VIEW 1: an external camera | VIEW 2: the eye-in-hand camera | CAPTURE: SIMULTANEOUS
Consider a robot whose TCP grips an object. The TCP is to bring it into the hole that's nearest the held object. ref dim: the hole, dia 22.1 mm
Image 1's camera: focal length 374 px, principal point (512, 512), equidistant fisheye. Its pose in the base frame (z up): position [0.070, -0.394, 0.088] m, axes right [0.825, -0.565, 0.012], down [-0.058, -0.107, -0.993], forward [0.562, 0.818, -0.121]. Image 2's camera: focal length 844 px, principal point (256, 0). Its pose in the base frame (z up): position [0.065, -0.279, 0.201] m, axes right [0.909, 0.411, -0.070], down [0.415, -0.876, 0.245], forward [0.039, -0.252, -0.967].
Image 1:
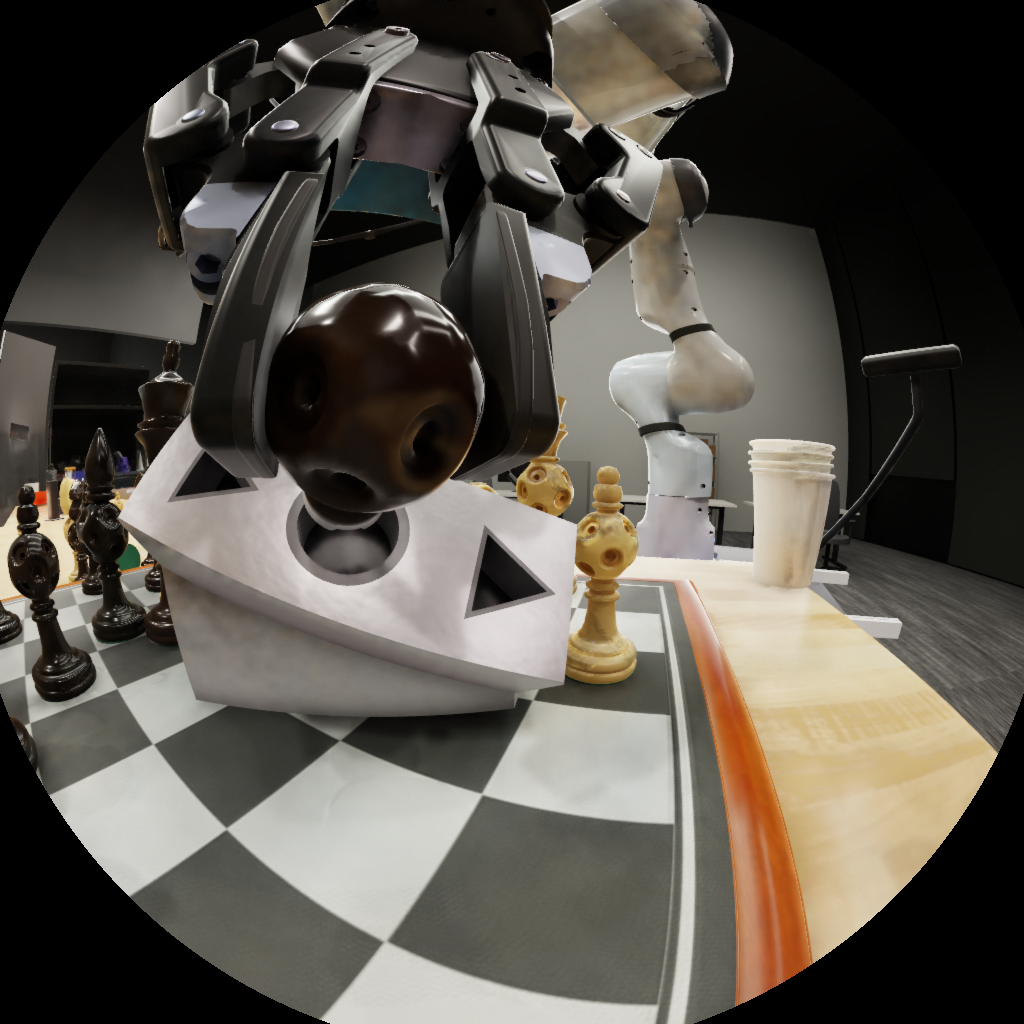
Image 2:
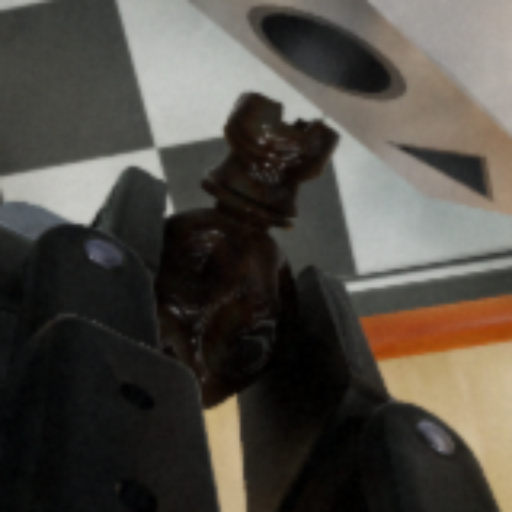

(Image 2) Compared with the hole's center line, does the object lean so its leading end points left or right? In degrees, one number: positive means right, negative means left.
-3
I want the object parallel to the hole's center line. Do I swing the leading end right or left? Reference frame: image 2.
right
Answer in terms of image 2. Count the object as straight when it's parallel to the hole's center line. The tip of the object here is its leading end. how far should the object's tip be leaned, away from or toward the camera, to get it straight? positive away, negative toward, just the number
+11°
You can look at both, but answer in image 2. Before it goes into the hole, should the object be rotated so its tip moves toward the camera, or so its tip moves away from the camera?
It should be rotated so its tip moves away from the camera.
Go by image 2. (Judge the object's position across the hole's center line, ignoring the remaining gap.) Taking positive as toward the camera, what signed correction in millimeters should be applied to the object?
-1.6 mm
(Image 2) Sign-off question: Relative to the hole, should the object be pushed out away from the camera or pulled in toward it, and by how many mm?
Out away from the camera, 1.6 mm
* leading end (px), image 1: (344, 491)
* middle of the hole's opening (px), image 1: (348, 525)
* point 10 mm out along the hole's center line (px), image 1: (349, 500)
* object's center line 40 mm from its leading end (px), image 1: (397, 342)
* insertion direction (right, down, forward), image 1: [-0.39, 0.48, 0.79]
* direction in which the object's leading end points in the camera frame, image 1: [-0.50, 0.32, 0.80]
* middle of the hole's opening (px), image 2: (324, 54)
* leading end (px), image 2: (292, 110)
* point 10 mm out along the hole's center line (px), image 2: (296, 110)
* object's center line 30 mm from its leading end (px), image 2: (204, 303)
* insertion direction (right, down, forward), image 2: [0.46, -0.81, 0.36]
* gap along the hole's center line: 10.8 mm
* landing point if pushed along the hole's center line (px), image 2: (323, 49)
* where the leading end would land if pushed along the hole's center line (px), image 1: (344, 518)
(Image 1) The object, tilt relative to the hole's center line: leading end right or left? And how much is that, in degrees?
left, 6 degrees
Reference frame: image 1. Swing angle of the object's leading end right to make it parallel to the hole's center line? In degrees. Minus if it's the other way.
6
